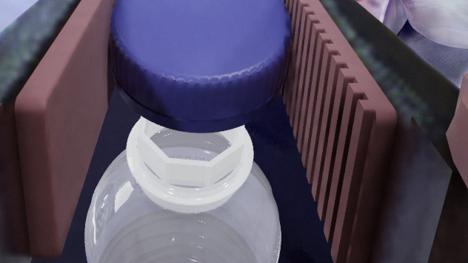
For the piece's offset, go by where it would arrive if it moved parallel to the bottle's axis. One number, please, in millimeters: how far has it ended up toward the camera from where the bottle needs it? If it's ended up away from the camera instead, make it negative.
+10.2 mm
